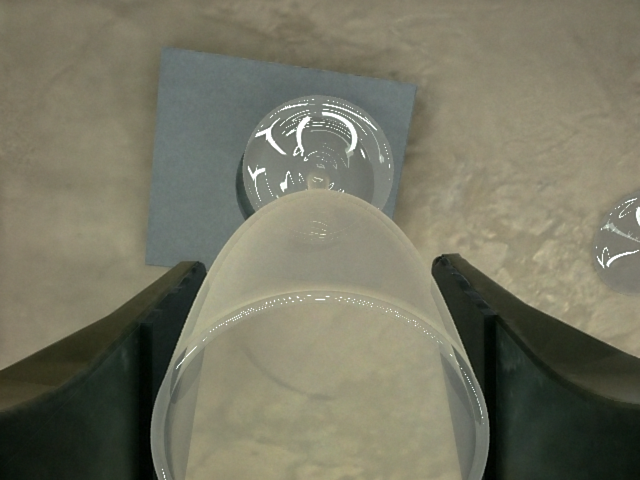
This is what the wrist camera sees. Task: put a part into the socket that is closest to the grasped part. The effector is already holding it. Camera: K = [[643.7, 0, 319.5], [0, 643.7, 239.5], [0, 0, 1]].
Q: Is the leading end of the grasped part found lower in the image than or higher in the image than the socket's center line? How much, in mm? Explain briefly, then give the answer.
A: Leading end at [318, 171], socket at [305, 186]
Gap along the axis ≈ 26.9 mm
Pushed straight in, it lands at [311, 161]
Its miss has a component of 24.7 px up in the image
Scale that way ≈ 1.93 px/mm
Offset = 24.7 / 1.93 = 12.8 mm
So: higher, 12.8 mm
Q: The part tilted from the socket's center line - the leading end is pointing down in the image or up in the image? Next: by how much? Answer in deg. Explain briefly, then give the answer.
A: Leading end at [318, 171]
50 mm back along its center line: [317, 197]
If it were straight, that would be at [333, 194]
The difference has a component of 3.1 px down in the image
At about 2.48 px/mm, that's 3.1 / 2.48 = 1.2 mm
Its back end leans asin(1.2 / 50) = 1° that way, so its leading end points up in the image
So: up, 1°
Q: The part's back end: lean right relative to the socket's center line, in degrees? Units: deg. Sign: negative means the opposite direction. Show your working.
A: Leading end at [318, 171]
50 mm back along its center line: [317, 197]
If it were straight, that would be at [333, 194]
The difference has a component of 15.5 px left
At about 2.51 px/mm, that's 15.5 / 2.51 = 6.2 mm
Its back end leans asin(6.2 / 50) = 7° that way, so its leading end points right
So: -7
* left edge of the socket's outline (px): [235, 188]
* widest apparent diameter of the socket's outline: 140 px
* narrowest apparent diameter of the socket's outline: 135 px
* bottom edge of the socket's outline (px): [306, 253]
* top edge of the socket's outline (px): [305, 115]
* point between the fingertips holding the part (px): [318, 248]
